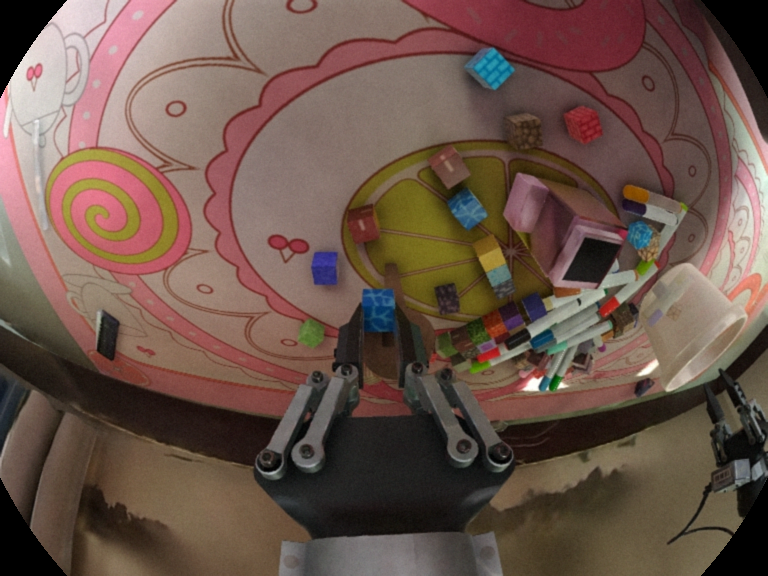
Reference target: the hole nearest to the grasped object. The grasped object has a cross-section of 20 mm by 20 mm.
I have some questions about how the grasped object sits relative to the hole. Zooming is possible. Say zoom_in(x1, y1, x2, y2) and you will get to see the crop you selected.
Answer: zoom_in(330, 250, 440, 360)
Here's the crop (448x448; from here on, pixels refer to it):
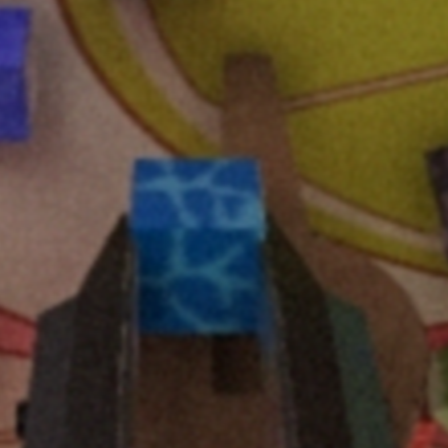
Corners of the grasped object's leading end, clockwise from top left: (135, 257), (254, 257), (261, 334), (131, 334)
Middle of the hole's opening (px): (275, 341)
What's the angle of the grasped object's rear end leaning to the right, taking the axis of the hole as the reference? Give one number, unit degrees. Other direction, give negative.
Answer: -1.0
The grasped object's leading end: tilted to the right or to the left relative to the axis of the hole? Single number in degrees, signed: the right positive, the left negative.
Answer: 1.0
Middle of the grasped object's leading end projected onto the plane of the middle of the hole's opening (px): (195, 332)
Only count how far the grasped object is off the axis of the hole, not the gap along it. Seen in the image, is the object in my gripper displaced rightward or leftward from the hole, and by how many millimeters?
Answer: Leftward, 13.5 mm
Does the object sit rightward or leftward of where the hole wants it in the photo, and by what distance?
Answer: Leftward, 13.5 mm
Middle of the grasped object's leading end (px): (195, 294)
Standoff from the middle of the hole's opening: 9.6 mm
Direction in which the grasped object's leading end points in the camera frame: [-0.02, 0.85, 0.53]
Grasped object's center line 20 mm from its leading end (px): (196, 191)
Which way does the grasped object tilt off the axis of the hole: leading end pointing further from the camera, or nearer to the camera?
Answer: Nearer
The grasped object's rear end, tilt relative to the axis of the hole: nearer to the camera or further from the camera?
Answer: Further
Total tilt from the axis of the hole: 11.1°
